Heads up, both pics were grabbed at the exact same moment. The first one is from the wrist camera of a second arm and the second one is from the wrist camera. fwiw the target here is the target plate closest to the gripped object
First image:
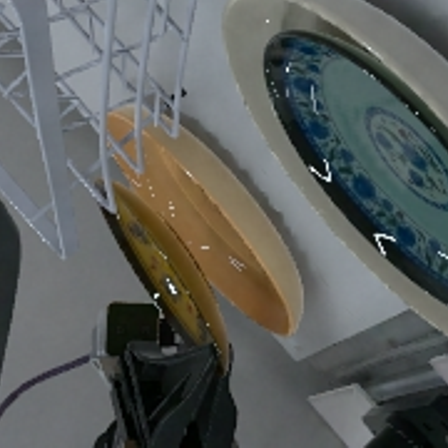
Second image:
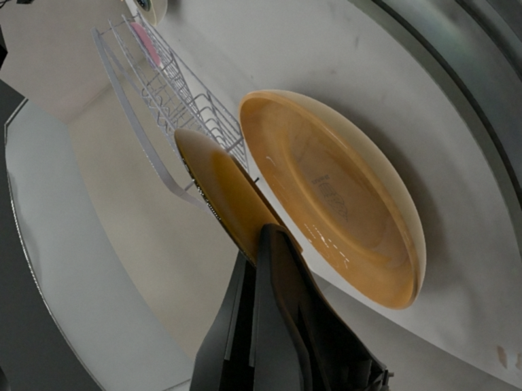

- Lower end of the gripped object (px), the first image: [183, 261]
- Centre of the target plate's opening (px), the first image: [194, 226]
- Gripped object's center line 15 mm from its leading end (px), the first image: [163, 274]
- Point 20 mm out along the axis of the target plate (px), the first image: [171, 246]
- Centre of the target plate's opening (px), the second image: [312, 212]
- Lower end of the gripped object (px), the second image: [268, 202]
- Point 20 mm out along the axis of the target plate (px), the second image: [292, 228]
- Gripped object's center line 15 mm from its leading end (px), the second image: [250, 214]
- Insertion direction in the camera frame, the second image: [0.80, -0.58, 0.12]
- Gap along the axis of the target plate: 25 mm
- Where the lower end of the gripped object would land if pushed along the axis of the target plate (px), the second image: [295, 181]
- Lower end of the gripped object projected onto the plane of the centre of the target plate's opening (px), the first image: [212, 236]

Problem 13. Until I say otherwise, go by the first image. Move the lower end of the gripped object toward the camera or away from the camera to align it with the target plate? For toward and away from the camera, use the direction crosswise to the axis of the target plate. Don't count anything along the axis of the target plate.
Away

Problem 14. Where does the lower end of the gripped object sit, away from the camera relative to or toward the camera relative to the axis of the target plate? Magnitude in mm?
27 mm toward

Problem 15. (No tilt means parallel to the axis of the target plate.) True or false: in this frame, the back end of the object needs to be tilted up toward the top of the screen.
False

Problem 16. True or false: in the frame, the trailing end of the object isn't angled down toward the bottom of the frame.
True

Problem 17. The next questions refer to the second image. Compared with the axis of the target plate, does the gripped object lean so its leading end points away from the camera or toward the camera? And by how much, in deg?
7° toward

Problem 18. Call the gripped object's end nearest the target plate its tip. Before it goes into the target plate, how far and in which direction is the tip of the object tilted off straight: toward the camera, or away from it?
7° toward the camera
